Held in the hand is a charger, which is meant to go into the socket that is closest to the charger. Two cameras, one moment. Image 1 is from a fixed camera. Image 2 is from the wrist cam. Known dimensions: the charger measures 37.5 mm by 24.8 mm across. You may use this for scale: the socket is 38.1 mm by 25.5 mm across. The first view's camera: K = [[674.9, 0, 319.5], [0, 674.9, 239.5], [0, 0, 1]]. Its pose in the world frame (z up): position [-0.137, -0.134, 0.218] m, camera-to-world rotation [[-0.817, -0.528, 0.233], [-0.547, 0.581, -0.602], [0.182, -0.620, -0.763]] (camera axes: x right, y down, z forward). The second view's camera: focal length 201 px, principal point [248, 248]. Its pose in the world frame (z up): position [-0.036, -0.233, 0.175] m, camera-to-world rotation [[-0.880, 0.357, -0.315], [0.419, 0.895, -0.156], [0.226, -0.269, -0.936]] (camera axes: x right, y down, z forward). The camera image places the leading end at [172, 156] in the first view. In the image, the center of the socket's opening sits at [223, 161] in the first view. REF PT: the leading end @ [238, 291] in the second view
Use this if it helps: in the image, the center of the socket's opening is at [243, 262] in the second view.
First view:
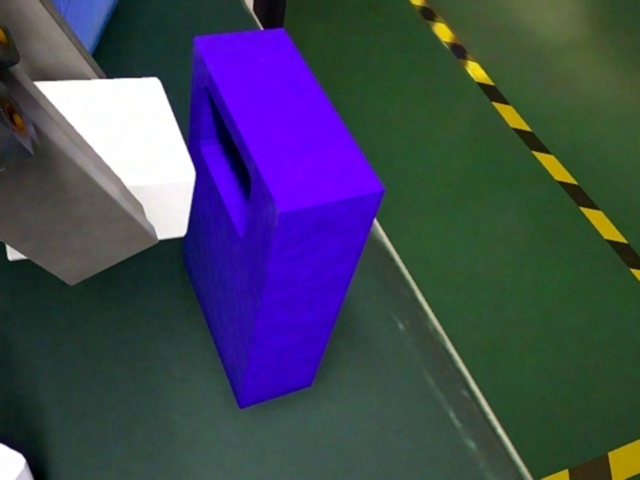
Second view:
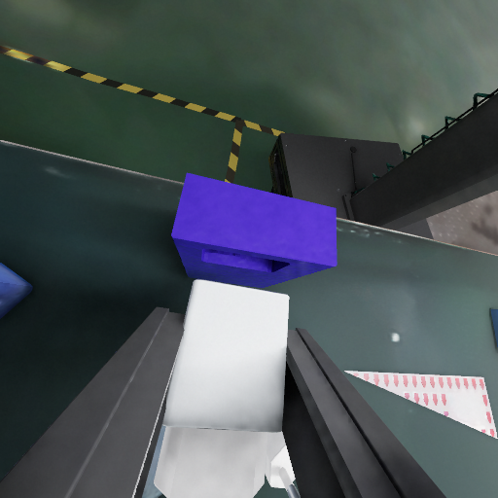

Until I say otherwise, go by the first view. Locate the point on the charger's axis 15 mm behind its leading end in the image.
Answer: [114, 161]
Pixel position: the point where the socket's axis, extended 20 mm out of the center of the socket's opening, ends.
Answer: [150, 174]
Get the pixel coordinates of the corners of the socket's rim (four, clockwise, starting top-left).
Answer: [204, 80], [252, 179], [242, 243], [199, 147]
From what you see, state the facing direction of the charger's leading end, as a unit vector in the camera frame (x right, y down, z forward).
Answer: [0.89, -0.14, 0.43]
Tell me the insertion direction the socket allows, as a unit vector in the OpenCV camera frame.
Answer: [0.90, -0.21, 0.39]
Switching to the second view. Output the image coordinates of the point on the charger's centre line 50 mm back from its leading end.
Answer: [216, 441]
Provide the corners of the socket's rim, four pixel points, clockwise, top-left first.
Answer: [202, 247], [292, 263], [272, 272], [201, 261]
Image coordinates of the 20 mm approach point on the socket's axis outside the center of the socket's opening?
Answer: [237, 306]
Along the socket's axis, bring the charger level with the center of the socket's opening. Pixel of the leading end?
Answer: [242, 259]
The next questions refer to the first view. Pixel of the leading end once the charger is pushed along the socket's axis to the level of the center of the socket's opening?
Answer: [223, 147]
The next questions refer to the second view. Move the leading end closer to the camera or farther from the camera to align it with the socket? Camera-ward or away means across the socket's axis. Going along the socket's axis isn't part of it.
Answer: farther
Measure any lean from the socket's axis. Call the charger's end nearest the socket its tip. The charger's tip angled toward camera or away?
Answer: away
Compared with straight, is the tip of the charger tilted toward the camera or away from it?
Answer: The tip is tilted 4.7° away from the camera.
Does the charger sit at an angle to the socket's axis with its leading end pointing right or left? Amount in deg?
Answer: right, 1.1 deg
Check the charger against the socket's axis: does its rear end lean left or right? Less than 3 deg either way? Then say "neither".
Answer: neither
